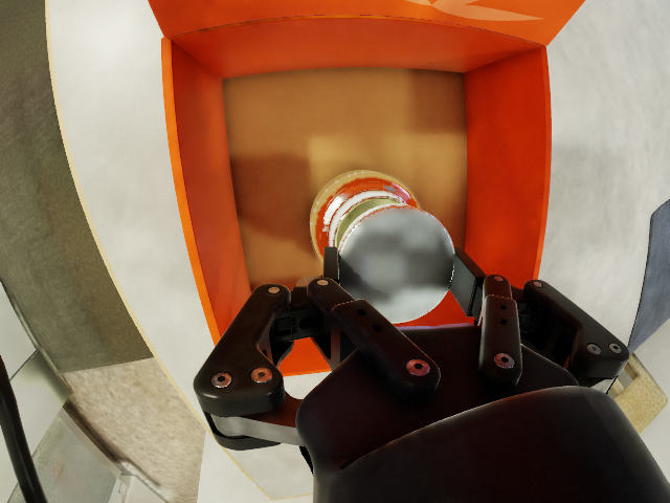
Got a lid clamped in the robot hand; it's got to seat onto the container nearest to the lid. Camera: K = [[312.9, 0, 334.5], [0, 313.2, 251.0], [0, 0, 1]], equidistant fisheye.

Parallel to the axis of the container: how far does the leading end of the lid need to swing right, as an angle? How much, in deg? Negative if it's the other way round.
-7.6

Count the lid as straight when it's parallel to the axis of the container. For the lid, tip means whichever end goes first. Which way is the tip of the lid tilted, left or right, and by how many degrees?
Right, 7.6 degrees

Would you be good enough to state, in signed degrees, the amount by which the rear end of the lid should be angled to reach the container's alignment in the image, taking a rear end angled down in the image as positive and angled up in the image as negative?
+8.1°

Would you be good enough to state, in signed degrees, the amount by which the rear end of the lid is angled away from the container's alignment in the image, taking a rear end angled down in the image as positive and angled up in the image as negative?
-8.1°

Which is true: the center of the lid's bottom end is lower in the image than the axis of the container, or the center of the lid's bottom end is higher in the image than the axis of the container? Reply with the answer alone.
lower

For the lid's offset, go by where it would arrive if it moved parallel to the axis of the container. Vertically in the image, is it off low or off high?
Low

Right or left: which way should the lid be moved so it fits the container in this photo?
left

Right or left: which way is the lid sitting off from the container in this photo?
right

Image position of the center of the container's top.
(379, 241)

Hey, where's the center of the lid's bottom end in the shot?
(394, 261)

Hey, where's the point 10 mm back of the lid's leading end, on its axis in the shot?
(397, 265)

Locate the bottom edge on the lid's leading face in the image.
(391, 315)

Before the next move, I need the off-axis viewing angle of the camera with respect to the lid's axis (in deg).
16.8°

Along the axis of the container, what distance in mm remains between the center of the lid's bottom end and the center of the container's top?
28.1 mm

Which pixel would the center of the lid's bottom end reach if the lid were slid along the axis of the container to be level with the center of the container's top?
(380, 245)

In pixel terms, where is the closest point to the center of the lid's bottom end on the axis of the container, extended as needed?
(392, 257)

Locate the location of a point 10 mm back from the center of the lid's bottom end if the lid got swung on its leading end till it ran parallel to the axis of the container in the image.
(400, 268)
